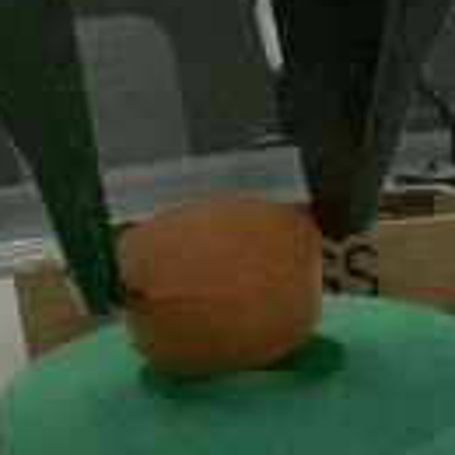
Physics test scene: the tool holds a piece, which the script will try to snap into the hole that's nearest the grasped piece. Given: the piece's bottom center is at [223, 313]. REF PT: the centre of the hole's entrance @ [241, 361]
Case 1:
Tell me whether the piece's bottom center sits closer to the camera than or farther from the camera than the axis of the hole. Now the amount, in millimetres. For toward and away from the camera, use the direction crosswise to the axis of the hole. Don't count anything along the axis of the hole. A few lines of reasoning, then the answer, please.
Bottom at [223, 313], hole at [241, 361]
Gap along the axis ≈ 7.8 mm
Pushed straight in, it lands at [228, 353]
Its miss has a component of 9.5 px farther from the camera
Scale that way ≈ 1.8 px/mm
Offset = 9.5 / 1.8 = 5.3 mm
Final answer: Farther, 5.3 mm
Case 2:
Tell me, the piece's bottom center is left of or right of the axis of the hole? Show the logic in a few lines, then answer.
Bottom at [223, 313], hole at [241, 361]
Gap along the axis ≈ 7.8 mm
Pushed straight in, it lands at [228, 353]
Its miss has a component of 12.1 px left
Scale that way ≈ 5.54 px/mm
Offset = 12.1 / 5.54 = 2.2 mm
Final answer: Left
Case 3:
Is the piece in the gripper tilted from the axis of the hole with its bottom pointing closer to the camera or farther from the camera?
Farther
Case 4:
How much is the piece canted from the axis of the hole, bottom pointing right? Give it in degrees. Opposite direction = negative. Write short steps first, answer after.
Bottom at [223, 313]
10 mm back along its center line: [215, 265]
If it were straight, that would be at [217, 259]
The difference has a component of 1.9 px left
At about 5.7 px/mm, that's 1.9 / 5.7 = 0.3 mm
Its back end leans asin(0.3 / 10) = 2° that way, so its bottom points right
Final answer: 2
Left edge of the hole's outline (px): [137, 374]
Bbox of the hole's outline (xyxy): [137, 329, 347, 403]
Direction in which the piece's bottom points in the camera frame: [0.11, 0.80, 0.59]
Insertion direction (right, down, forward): [0.10, 0.95, 0.31]
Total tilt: 18°
